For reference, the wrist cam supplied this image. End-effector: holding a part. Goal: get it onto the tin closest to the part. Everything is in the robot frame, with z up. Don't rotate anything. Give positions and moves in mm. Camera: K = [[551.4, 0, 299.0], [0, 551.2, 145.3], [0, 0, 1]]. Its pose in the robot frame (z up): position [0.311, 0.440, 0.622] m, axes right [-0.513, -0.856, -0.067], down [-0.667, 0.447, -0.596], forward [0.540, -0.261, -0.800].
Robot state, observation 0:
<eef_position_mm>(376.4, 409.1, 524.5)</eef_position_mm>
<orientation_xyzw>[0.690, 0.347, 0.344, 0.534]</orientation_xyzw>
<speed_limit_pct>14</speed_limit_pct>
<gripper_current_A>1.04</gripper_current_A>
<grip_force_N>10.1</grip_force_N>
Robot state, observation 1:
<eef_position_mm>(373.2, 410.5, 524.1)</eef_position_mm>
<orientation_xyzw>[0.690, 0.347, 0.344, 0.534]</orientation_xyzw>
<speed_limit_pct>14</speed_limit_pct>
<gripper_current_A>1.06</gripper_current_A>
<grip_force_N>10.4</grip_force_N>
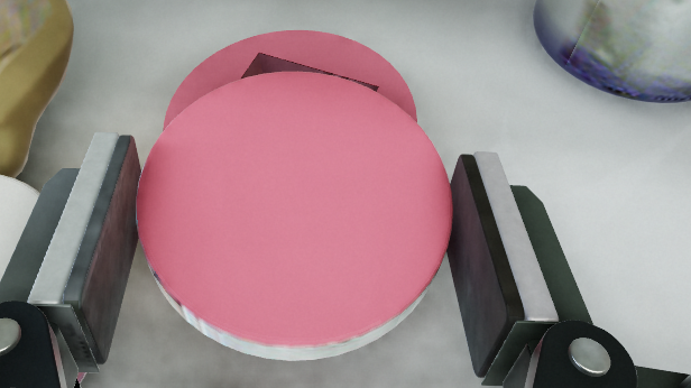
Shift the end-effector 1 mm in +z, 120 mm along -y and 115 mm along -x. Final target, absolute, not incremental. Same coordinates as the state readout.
(258.2, 290.5, 525.1)

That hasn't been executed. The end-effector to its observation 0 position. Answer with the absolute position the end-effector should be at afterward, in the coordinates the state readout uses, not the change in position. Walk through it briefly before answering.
Now at (373.2, 410.5, 524.1)
Move by (3.2, -1.4, 0.4)
x: 373.2 + 3.2 = 376.4
y: 410.5 - 1.4 = 409.1
z: 524.1 + 0.4 = 524.5
Answer: (376.4, 409.1, 524.5)

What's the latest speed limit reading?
14%
